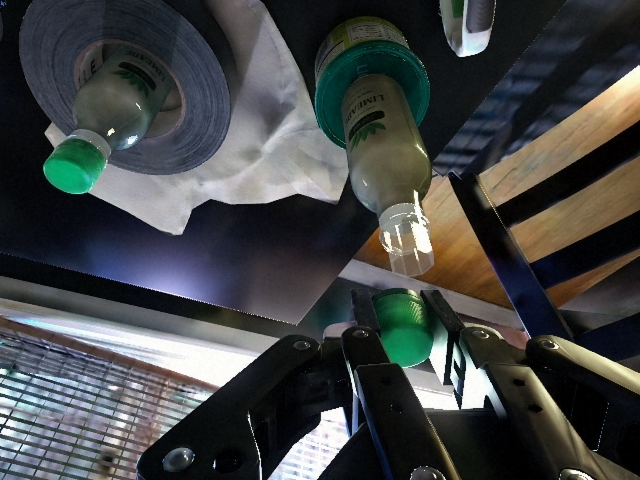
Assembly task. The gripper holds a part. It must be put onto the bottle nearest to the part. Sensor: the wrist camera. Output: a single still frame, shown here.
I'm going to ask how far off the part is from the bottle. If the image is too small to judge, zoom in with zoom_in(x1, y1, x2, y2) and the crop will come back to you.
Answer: zoom_in(290, 210, 470, 390)
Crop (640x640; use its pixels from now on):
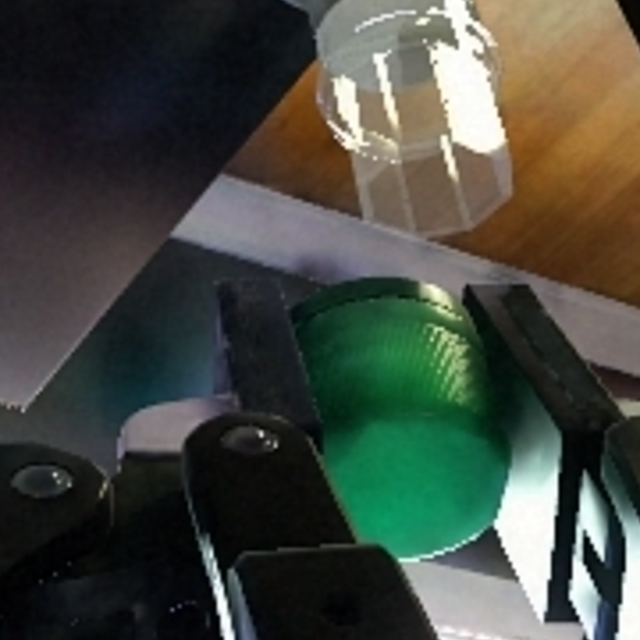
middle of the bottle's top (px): (435, 189)
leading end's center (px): (371, 354)
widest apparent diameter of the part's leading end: 214 px
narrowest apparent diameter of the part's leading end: 150 px
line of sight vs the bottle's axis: 51 degrees
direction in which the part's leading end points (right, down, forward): [0.01, -0.57, 0.82]
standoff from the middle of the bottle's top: 23 mm
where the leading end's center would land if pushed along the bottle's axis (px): (344, 208)
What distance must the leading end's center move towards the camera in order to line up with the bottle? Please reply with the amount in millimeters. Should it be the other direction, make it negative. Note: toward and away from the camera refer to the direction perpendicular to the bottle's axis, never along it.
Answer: 0
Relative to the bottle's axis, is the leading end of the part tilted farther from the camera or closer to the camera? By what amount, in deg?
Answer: farther, 11 degrees
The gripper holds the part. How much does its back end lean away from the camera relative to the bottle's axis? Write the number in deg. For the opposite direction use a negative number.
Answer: -11
